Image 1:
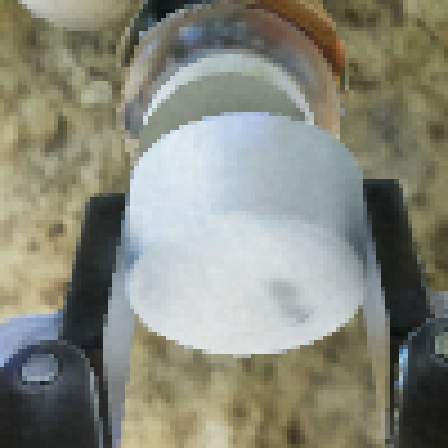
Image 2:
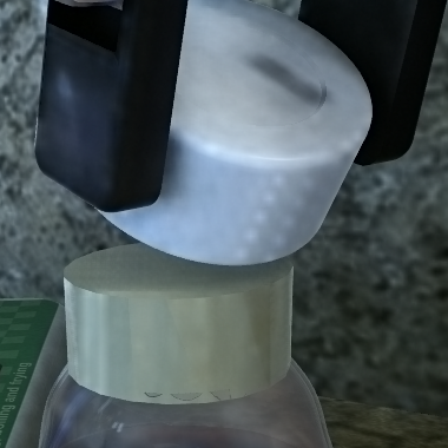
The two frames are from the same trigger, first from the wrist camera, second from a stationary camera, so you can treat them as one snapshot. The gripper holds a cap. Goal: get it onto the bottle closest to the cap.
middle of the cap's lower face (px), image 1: (247, 191)
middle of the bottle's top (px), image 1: (226, 165)
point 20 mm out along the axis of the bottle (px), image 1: (223, 203)
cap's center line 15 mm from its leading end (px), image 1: (247, 268)
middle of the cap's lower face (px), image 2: (195, 170)
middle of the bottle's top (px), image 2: (174, 266)
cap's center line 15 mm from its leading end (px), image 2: (229, 91)
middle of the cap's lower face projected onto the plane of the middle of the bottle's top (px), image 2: (195, 262)
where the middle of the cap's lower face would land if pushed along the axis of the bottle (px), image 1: (248, 164)
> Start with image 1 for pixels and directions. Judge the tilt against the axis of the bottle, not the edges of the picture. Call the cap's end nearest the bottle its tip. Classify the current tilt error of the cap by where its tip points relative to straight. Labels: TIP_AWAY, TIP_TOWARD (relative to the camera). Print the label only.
TIP_TOWARD
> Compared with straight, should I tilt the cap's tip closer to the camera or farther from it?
Farther from the camera.
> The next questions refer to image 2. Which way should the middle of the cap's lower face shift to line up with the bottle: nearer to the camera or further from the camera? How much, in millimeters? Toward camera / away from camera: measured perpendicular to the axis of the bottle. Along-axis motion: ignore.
nearer, 2.4 mm
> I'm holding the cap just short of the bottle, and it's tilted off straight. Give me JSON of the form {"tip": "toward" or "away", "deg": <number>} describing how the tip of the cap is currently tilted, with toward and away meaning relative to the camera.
{"tip": "away", "deg": 29.1}
